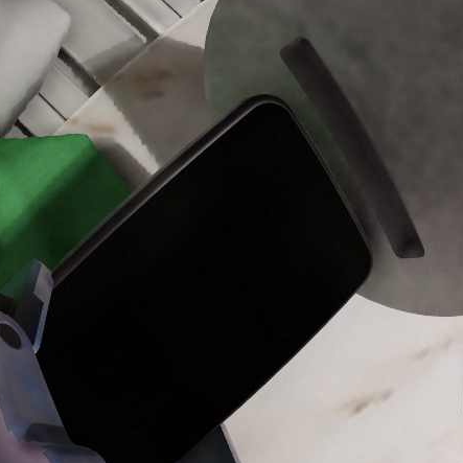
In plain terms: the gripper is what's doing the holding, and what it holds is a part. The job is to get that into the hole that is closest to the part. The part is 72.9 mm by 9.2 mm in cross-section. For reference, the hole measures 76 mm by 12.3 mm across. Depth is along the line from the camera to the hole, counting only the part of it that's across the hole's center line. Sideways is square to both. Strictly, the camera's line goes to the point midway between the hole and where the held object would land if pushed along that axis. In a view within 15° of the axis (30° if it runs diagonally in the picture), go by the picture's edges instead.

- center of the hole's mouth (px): (360, 154)
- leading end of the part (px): (330, 181)
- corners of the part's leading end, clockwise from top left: (268, 96), (284, 93), (378, 256), (361, 250)
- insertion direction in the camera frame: [0.71, -0.62, 0.33]
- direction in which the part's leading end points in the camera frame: [0.73, -0.68, 0.03]
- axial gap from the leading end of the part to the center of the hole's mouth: 5.2 mm
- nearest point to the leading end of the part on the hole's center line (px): (352, 162)
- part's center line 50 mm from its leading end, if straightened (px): (222, 283)
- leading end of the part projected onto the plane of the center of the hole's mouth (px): (339, 173)
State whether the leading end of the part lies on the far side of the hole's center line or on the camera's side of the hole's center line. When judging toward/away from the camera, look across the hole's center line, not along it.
far side
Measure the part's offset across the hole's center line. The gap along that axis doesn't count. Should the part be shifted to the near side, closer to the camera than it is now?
Yes
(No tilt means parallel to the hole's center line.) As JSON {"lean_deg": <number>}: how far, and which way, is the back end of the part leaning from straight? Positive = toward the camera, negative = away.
{"lean_deg": -18}
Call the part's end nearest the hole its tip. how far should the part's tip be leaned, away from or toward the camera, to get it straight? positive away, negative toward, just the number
+18°
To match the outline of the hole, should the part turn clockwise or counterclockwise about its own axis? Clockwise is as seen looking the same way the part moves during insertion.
counterclockwise
